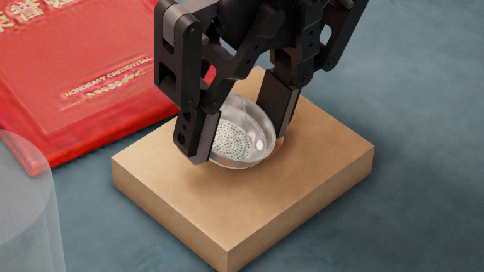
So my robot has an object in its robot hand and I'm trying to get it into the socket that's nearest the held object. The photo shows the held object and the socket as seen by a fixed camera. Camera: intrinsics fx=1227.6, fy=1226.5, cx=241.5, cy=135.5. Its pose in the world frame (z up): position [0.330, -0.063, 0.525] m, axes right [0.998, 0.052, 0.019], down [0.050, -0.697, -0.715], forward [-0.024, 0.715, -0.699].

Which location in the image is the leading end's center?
(224, 142)

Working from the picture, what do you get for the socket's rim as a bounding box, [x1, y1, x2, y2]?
[194, 104, 283, 166]

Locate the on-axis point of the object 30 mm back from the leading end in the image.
(244, 108)

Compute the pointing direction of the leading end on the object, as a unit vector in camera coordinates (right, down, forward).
[-0.38, 0.61, 0.69]

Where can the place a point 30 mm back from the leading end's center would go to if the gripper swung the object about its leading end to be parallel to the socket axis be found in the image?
(224, 103)

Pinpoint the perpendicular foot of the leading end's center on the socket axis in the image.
(239, 123)

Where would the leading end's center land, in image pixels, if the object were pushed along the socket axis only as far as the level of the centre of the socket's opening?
(224, 153)

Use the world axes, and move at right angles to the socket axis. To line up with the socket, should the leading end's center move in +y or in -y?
+y

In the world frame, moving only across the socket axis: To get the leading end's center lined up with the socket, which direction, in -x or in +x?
+x

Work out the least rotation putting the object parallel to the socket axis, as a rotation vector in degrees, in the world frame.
[-3, -21, 0]

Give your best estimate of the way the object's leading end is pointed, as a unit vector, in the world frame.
[-0.36, 0.05, -0.93]

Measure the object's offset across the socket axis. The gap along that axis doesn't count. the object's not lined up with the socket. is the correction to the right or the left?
to the right

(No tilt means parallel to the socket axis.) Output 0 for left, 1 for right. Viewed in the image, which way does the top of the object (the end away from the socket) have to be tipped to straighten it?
0

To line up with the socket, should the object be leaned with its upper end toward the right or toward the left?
Its upper end should be leaned toward the left.

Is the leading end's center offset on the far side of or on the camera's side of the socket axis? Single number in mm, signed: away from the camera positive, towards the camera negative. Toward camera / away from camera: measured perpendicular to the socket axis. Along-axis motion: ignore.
-16

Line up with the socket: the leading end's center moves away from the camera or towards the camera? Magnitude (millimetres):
away, 16 mm

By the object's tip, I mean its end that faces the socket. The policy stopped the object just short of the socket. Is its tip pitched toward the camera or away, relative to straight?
Its tip is pitched away from the camera.
